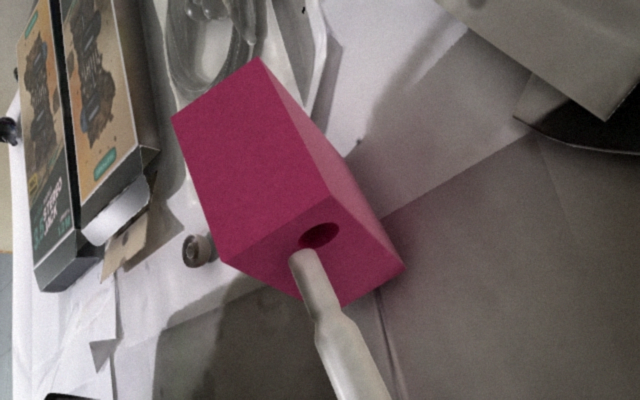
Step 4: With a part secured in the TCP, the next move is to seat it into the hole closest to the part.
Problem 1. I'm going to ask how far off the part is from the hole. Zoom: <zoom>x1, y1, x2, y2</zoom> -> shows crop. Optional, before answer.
<zoom>210, 140, 470, 400</zoom>
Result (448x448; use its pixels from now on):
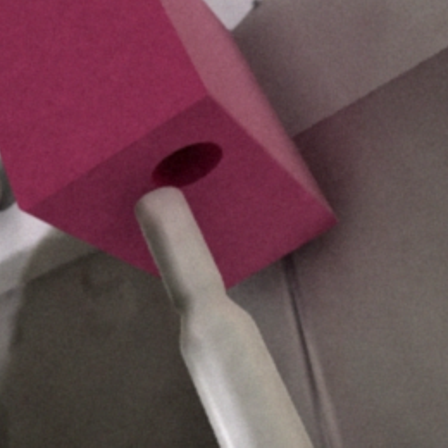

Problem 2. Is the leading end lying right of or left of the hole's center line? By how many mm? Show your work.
Leading end at (156, 199), hole at (187, 166)
Gap along the axis ≈ 2.5 mm
Pushed straight in, it lands at (149, 183)
Its miss has a component of 41.3 px left
Scale that way ≈ 8.32 px/mm
Offset = 41.3 / 8.32 = 5.0 mm
So: left, 5.0 mm

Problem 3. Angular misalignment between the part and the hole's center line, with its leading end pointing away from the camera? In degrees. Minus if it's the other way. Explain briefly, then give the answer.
If it were straight, the part would be seen about 63° from end-on
It's seen about 63° from end-on
Its rear end leans 63 - 63 = 0°
So: 0
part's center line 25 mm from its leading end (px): (243, 395)
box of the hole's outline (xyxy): [151, 142, 222, 189]
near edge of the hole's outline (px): (179, 148)
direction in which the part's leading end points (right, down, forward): [-0.38, -0.76, 0.53]
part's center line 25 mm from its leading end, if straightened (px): (245, 395)
